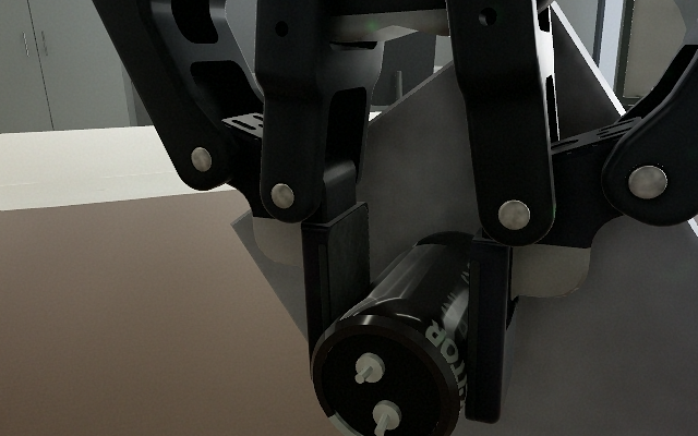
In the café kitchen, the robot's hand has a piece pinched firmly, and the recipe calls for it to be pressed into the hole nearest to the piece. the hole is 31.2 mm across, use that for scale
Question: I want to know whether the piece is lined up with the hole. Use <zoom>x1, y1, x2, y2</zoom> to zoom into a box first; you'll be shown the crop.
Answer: <zoom>250, 96, 590, 436</zoom>
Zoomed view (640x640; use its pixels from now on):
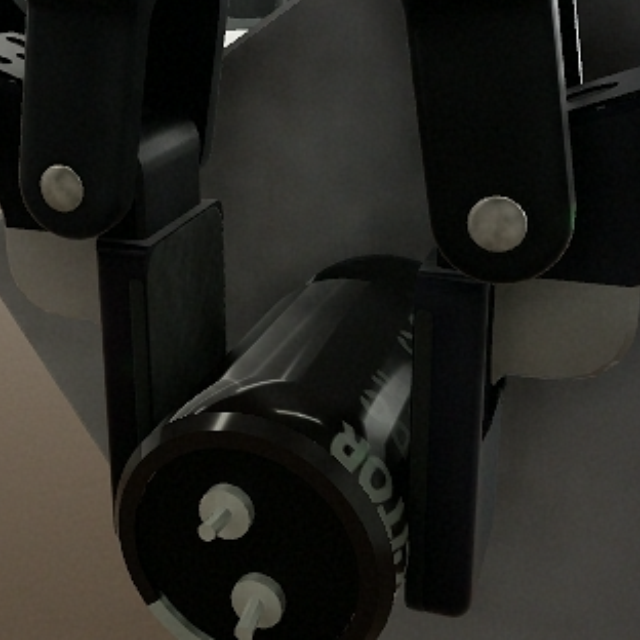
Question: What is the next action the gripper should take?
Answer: Shift the piece 4 mm right and 2 mm up in the image. Then guide it straight in.
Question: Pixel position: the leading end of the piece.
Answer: (355, 380)
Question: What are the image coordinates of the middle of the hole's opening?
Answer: (388, 362)
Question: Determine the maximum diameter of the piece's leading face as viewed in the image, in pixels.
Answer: 224 px
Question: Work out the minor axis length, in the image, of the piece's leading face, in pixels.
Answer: 192 px
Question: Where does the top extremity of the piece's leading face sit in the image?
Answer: (362, 277)
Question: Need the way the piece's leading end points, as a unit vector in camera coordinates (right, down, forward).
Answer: [0.41, -0.27, 0.87]
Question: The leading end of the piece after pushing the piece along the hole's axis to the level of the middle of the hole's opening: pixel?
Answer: (360, 372)
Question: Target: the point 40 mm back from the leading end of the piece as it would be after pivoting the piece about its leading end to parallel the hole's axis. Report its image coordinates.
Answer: (250, 541)
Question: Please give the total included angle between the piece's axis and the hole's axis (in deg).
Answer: 1.3°
